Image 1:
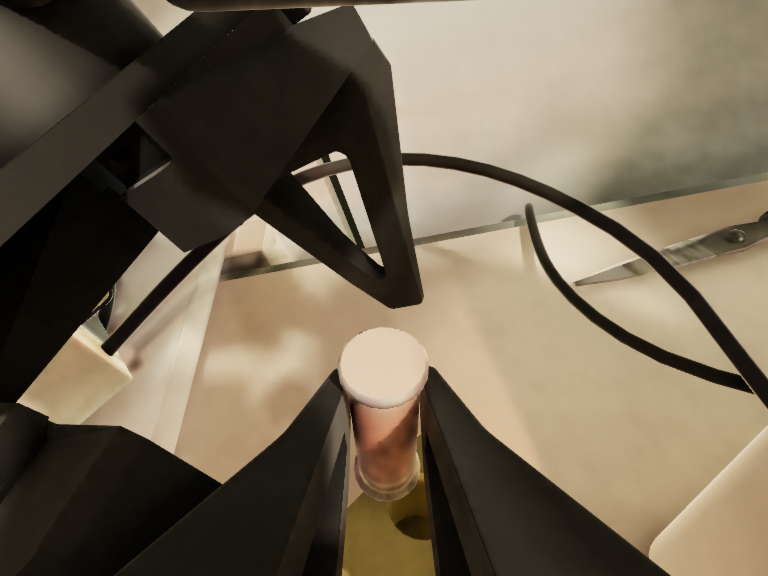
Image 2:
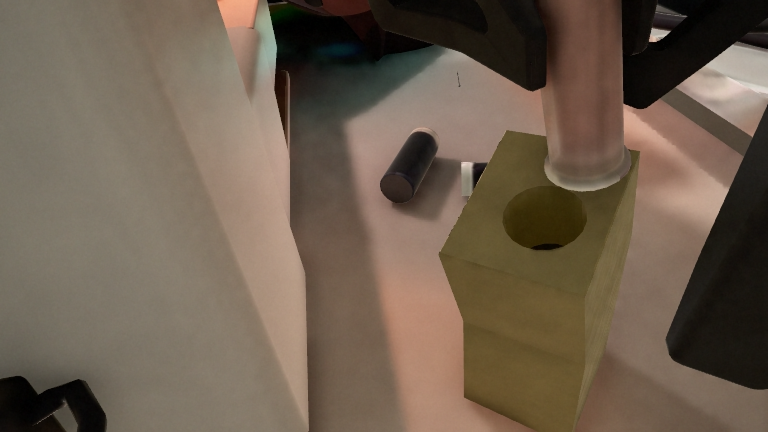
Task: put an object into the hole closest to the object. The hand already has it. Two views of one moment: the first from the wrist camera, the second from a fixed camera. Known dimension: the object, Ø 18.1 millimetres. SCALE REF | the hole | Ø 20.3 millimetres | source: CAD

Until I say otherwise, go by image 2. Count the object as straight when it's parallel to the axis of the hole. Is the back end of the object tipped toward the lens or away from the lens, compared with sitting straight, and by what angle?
Away from the lens, 9°
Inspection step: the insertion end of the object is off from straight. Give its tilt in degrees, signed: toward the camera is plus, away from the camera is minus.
9°
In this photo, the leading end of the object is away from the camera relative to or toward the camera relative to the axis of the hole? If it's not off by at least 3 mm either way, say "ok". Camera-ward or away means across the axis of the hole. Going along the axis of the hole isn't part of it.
ok
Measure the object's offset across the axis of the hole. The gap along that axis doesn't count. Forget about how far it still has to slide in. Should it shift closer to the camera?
Yes
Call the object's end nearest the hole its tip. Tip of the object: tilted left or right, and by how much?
Right by 2°
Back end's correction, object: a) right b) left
a
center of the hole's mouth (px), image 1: x=422, y=504
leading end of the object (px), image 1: x=387, y=468
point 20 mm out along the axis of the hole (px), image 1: x=425, y=466
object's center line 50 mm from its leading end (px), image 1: x=383, y=369
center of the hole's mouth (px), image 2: x=543, y=216
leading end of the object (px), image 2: x=586, y=166
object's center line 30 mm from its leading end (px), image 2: x=577, y=44
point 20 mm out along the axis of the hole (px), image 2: x=538, y=162
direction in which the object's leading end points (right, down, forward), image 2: [0.29, 0.72, 0.63]
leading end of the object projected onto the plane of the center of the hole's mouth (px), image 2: x=587, y=208
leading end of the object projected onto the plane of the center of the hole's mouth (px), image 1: x=387, y=497
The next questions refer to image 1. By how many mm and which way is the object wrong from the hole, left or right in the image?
10.4 mm left
